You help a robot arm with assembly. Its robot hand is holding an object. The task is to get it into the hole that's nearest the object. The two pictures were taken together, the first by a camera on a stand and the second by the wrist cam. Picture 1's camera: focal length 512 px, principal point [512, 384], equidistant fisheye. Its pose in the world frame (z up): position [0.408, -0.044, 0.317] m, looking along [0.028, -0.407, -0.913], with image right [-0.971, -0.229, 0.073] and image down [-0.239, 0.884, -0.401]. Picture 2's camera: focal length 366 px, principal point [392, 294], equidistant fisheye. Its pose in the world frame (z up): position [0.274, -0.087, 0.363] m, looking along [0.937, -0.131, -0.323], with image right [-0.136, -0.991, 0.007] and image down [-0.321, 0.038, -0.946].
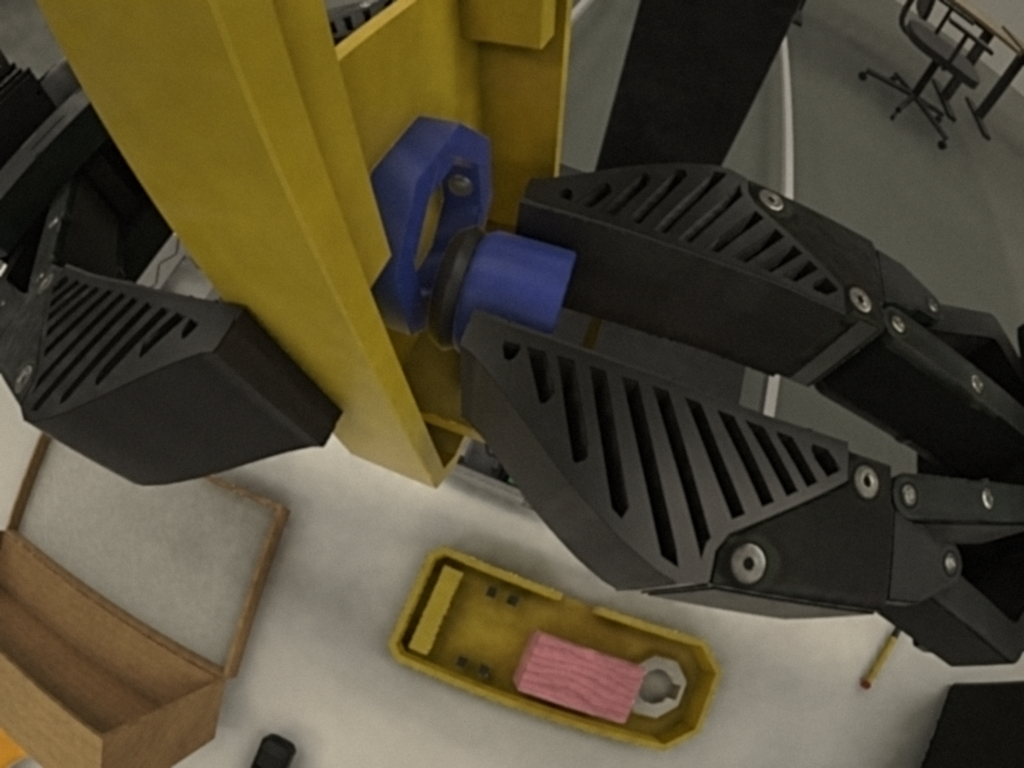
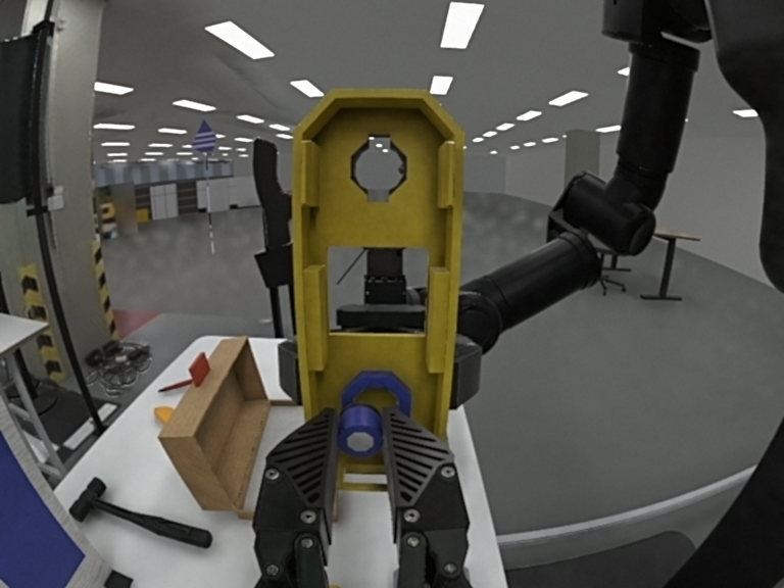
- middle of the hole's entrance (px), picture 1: [451, 231]
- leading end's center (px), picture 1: [447, 284]
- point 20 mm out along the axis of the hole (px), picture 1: [561, 261]
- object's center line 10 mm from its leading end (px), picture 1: [503, 299]
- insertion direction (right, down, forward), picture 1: [-0.94, -0.31, 0.16]
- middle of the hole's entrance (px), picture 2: [375, 408]
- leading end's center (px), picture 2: [359, 416]
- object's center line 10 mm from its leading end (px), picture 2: [360, 429]
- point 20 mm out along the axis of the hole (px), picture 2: [374, 430]
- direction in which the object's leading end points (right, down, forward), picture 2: [-0.08, -0.33, 0.94]
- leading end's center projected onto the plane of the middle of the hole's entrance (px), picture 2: [360, 414]
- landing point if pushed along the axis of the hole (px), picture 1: [434, 280]
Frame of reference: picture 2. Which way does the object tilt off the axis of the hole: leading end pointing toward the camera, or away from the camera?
toward
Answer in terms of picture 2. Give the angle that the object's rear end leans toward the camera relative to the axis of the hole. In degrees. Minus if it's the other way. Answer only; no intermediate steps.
-5
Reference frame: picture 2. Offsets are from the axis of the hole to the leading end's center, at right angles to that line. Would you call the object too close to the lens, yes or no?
No
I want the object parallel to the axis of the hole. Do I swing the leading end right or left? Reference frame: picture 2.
right
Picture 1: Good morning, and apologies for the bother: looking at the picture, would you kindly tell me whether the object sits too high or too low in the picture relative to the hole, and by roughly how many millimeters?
Too low, by 8.9 mm
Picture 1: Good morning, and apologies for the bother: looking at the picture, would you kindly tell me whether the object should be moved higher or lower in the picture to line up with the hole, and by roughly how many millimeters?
Higher, by 8.9 mm
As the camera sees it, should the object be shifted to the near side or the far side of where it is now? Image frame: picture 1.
the far side
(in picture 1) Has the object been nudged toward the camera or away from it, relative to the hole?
Toward it
